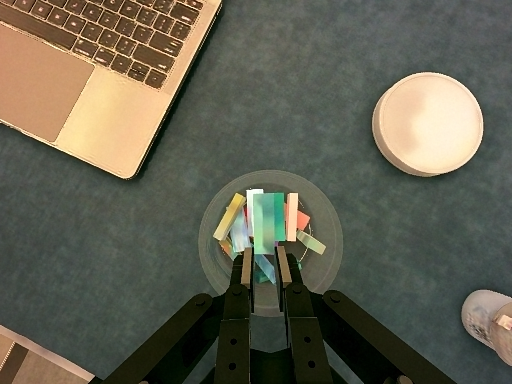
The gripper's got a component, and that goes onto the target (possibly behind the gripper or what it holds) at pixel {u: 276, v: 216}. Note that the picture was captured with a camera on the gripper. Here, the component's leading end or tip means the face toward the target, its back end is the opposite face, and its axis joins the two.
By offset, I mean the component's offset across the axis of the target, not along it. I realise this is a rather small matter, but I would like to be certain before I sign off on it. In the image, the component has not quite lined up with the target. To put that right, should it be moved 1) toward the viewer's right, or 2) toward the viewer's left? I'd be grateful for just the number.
1
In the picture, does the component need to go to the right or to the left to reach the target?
It needs to go to the right.
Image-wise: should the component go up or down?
Up
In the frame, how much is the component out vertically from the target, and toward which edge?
3.5 mm, toward the bottom edge
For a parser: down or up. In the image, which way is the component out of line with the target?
down
